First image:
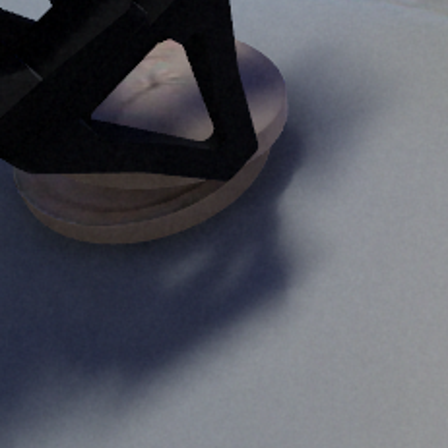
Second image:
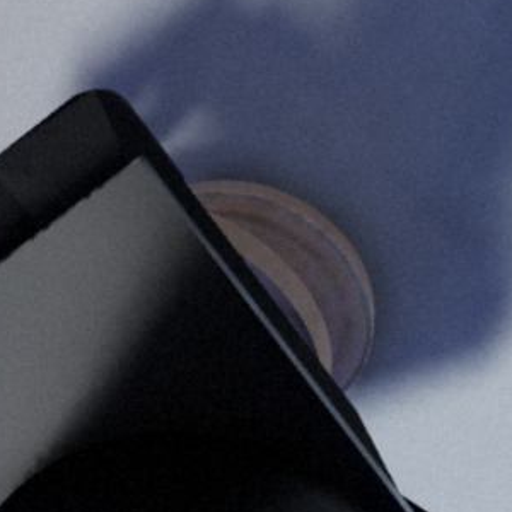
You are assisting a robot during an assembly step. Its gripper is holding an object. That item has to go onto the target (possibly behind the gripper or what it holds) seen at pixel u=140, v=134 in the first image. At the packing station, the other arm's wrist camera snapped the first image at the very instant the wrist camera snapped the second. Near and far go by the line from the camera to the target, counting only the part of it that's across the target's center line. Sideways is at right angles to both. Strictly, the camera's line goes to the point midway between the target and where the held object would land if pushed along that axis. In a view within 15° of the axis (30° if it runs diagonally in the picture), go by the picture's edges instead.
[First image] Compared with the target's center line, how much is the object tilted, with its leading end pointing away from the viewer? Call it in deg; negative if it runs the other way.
-4
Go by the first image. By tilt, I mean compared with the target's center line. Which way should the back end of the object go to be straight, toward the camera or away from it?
Toward the camera, by 4°.
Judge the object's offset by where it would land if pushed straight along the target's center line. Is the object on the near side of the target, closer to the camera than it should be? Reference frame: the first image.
Yes
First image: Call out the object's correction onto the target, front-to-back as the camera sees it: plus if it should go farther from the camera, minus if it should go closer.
+6 mm
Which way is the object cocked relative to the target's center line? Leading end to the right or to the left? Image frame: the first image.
left
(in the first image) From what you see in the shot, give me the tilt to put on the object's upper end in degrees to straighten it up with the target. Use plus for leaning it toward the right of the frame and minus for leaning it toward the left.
-13°
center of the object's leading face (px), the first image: [155, 113]
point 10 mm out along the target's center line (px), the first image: [128, 111]
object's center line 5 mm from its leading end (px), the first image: [153, 100]
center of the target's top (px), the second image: [229, 317]
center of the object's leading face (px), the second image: [191, 324]
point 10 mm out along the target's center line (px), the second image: [221, 337]
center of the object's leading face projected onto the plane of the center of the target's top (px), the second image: [201, 305]
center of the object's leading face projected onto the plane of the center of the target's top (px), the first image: [166, 137]
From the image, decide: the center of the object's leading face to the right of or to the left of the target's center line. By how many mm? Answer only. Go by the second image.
left, 9 mm
